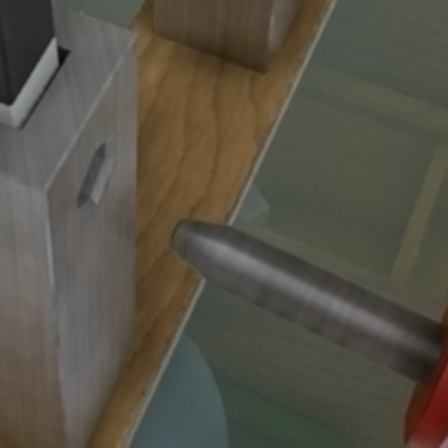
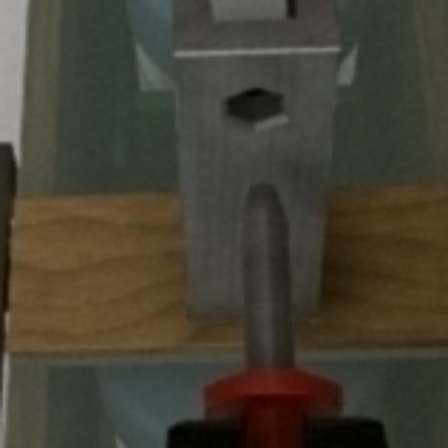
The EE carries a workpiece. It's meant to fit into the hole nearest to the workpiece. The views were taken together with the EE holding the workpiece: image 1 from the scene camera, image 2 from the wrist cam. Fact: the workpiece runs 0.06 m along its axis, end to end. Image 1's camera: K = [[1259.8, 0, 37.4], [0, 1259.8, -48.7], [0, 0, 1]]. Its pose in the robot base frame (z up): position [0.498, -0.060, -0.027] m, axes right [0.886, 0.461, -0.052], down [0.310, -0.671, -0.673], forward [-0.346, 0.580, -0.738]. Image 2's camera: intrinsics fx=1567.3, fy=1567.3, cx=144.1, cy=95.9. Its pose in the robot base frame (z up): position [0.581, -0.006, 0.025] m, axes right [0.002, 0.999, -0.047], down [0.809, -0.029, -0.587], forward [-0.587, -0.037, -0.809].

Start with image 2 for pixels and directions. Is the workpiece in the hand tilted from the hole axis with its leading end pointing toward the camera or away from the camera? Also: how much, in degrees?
Toward, 5 degrees

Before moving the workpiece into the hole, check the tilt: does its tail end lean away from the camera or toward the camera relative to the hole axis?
Away
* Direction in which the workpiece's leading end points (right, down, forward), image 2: [0.00, -0.86, 0.51]
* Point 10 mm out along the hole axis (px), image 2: [259, 176]
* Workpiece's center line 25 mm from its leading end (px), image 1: [415, 346]
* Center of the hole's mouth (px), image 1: [95, 177]
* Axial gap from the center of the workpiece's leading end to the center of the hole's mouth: 8.4 mm
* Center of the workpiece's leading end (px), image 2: [262, 187]
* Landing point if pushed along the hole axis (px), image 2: [259, 132]
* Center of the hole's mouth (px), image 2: [255, 109]
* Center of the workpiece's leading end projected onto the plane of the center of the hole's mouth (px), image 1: [98, 200]
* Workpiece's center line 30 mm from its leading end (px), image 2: [272, 419]

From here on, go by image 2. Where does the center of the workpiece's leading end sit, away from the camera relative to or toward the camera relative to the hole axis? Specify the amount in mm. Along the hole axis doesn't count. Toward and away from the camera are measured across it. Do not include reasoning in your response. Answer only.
Away, 5.0 mm

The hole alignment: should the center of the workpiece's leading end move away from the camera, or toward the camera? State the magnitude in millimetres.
Toward, 5.0 mm
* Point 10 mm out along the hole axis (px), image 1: [188, 216]
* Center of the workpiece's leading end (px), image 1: [173, 232]

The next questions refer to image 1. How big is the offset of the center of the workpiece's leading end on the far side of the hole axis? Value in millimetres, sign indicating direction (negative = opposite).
4.6

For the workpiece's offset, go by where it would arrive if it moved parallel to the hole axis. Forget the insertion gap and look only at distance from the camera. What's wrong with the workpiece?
Too far from the camera.

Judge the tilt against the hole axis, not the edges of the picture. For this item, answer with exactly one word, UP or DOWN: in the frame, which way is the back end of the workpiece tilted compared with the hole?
DOWN

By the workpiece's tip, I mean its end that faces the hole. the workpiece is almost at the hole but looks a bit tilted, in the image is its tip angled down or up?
its tip is angled up.
